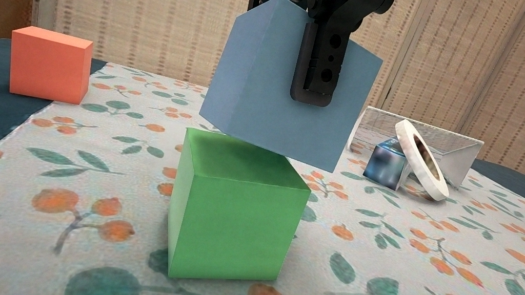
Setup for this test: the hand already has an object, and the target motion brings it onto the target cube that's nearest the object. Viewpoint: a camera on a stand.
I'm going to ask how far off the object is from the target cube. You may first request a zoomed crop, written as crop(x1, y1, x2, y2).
crop(110, 20, 360, 270)
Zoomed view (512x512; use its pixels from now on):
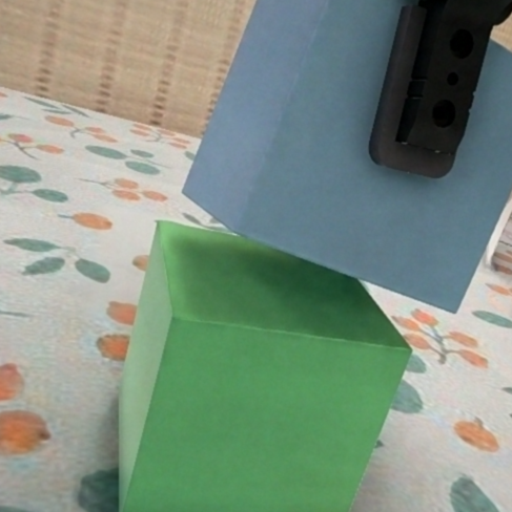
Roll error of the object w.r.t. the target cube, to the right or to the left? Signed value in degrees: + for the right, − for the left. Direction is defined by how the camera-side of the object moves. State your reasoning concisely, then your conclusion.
Across its leading end, its midline runs from (202, 209) to (397, 282)
Matched to the target cube, that would run from (201, 208) to (399, 283)
So it's rolled about 2° to the right
=> +2
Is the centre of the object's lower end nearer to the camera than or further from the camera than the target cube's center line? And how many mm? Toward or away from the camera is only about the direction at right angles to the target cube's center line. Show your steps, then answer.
Leading end at (307, 249), target cube at (274, 278)
Gap along the axis ≈ 13.3 mm
Pushed straight on, it lands at (294, 287)
Its miss has a component of 2.6 px nearer to the camera
Scale that way ≈ 1.15 px/mm
Offset = 2.6 / 1.15 = 2.3 mm
=> 2.3 mm nearer
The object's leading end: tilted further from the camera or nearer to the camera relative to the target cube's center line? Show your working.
If it were straight, the object would be seen about 72° from end-on
It's seen about 86° from end-on
Its top leans 86 - 72 = 14° further from the camera, so its leading end points nearer to the camera
=> Nearer
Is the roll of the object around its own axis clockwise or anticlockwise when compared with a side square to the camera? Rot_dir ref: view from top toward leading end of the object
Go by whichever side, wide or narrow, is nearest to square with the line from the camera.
Anticlockwise
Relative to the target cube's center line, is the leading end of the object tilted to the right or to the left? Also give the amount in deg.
5 degrees left
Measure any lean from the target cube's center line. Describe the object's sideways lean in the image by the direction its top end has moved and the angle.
Right, 5°
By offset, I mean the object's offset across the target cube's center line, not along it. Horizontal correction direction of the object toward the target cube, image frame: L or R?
L
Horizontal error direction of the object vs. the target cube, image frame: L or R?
R
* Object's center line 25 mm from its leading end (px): (338, 173)
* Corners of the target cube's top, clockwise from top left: (156, 218), (340, 254), (415, 350), (171, 314)
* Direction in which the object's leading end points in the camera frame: [-0.38, 0.92, 0.09]
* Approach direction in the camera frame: [-0.30, 0.90, 0.32]
